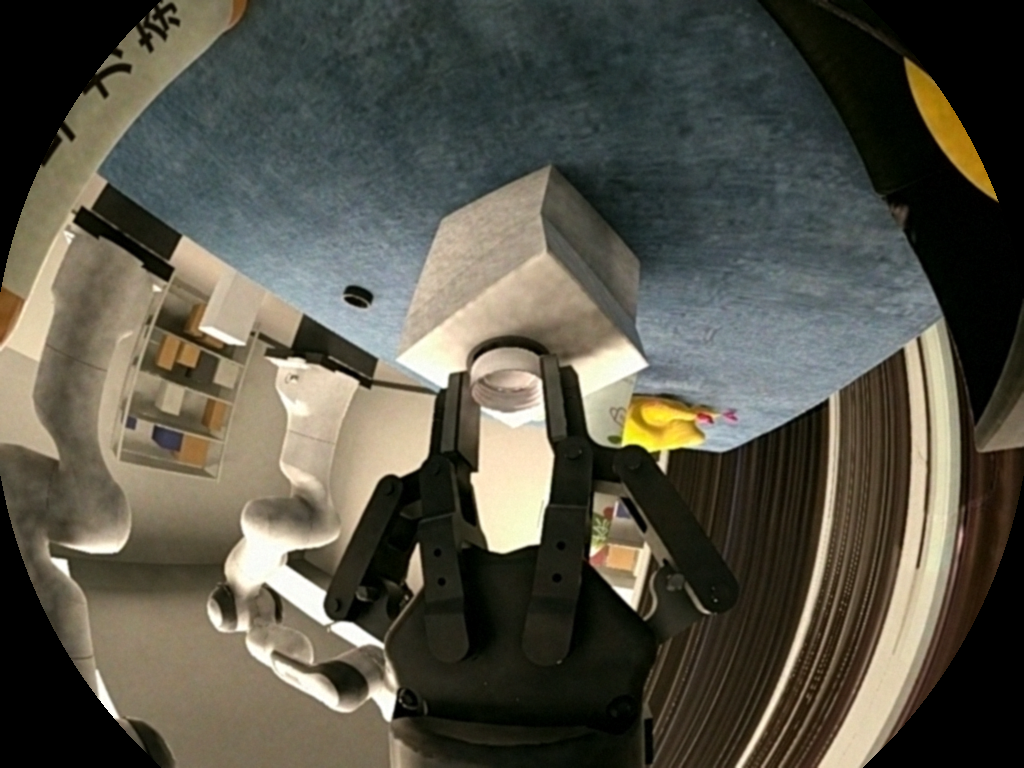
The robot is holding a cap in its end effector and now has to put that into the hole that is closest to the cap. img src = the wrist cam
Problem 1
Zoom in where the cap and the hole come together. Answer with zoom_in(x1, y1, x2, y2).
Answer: zoom_in(420, 270, 580, 430)
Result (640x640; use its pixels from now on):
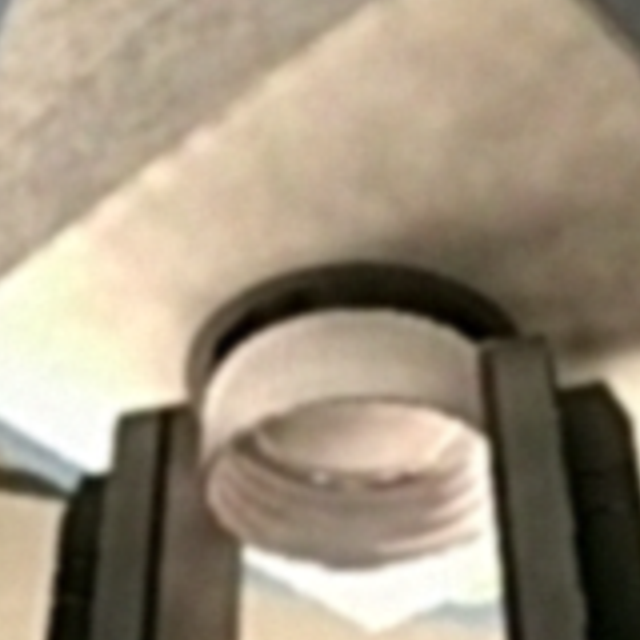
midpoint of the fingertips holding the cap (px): [351, 471]
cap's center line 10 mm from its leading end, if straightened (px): [357, 479]
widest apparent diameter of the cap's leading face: 298 px
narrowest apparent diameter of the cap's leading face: 180 px
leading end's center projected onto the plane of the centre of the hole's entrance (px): [355, 374]
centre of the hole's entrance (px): [357, 383]
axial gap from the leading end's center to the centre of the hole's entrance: 4.0 mm
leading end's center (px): [355, 403]
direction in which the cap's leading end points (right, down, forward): [-0.02, -0.82, 0.58]
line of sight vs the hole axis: 50.4°
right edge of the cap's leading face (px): [504, 400]
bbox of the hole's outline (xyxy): [207, 280, 507, 471]
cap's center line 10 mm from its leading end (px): [357, 480]
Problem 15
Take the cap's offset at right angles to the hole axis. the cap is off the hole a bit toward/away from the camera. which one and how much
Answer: toward, 1.5 mm
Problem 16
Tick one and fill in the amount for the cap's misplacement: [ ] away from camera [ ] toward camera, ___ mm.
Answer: Toward camera, 1.5 mm
